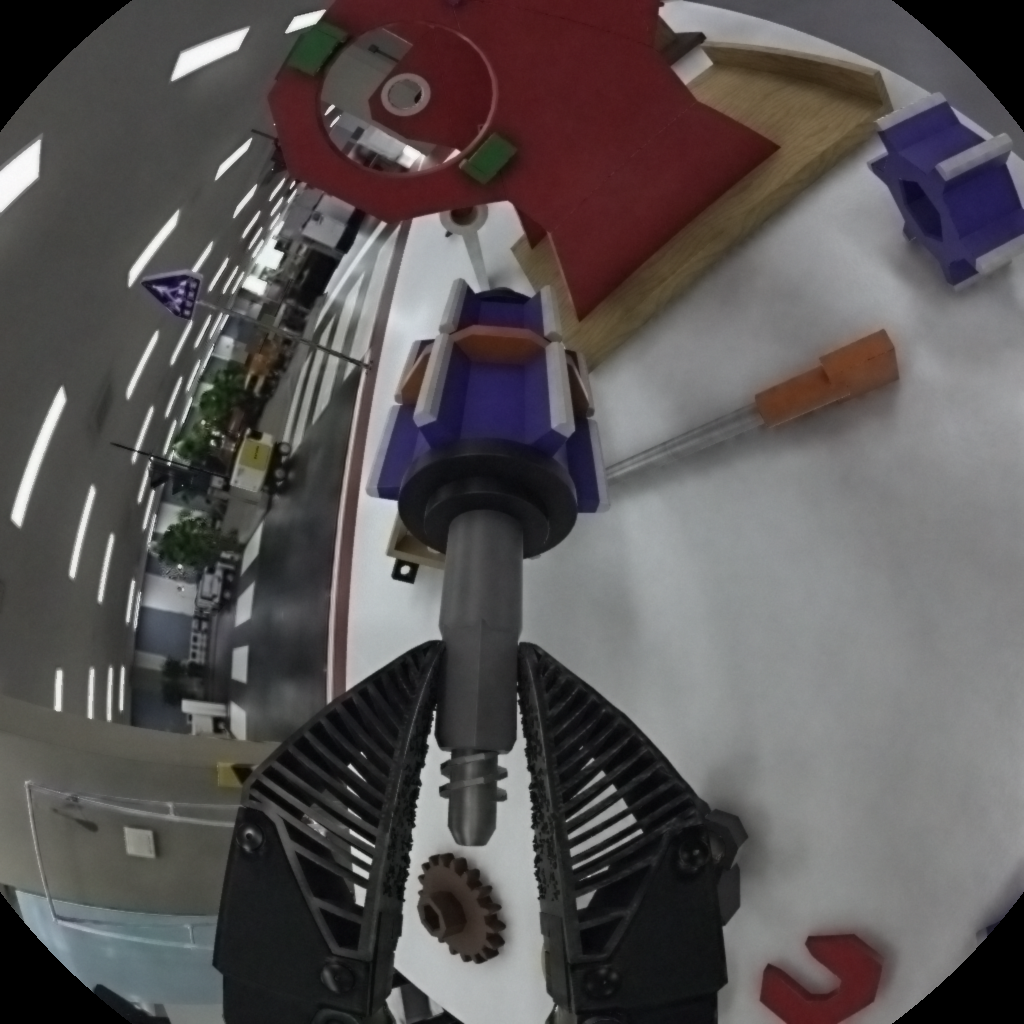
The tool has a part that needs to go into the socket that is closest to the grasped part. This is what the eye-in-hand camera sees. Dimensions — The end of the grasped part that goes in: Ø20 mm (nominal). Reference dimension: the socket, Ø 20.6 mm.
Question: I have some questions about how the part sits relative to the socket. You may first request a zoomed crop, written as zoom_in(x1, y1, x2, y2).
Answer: zoom_in(390, 90, 670, 370)
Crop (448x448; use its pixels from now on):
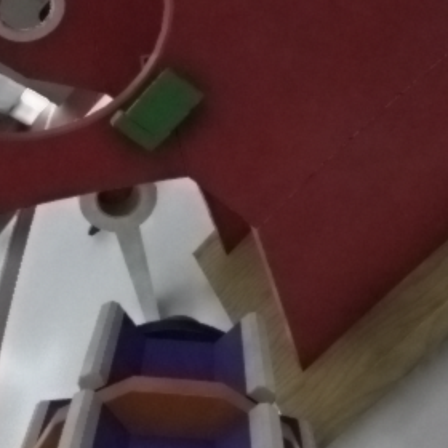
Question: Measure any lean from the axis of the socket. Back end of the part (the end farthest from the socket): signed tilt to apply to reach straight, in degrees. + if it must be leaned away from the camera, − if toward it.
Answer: 7°
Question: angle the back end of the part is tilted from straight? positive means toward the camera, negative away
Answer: +7°
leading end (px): (179, 339)
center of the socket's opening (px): (118, 197)
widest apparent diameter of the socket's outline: 42 px
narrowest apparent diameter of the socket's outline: 37 px
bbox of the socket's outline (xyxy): [97, 179, 139, 216]
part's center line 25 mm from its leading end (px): (176, 376)
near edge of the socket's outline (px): (110, 180)
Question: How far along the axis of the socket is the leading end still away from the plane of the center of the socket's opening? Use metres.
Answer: Can't tell exactly from this far: about 0.1420 to 0.1800 m. A closer look would settle it.
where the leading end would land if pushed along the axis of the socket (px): (117, 196)
